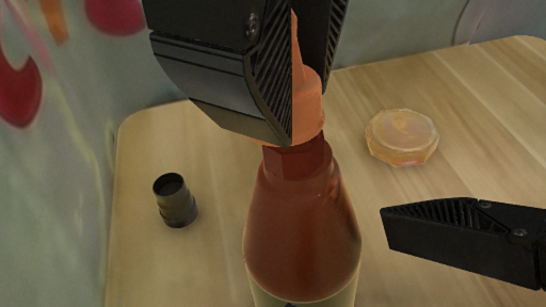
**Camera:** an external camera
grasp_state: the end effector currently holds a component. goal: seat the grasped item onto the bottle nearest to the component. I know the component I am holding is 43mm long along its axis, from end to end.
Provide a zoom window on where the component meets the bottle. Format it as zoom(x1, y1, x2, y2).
zoom(210, 60, 360, 210)
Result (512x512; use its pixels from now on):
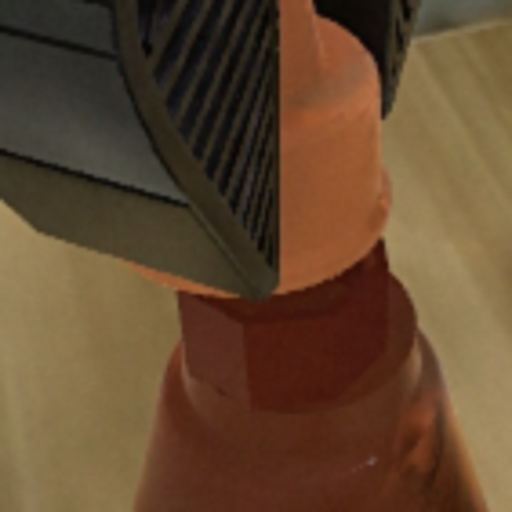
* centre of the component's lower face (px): (241, 205)
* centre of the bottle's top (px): (277, 244)
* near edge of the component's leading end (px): (247, 300)
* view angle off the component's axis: 54°
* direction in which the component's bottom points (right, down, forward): [0.03, 0.75, 0.66]
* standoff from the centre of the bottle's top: 4.9 mm
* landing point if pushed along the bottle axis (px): (244, 237)

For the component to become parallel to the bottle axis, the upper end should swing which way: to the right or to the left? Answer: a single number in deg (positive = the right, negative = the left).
-3

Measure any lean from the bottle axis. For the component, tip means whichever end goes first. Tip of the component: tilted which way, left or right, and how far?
3° to the left

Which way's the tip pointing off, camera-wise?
Toward the camera.

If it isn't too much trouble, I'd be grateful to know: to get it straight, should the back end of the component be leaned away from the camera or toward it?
Toward

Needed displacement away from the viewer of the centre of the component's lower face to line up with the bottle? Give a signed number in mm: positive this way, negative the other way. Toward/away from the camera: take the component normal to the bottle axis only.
-1.6

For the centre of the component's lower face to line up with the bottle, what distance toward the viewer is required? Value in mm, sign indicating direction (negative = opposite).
1.6
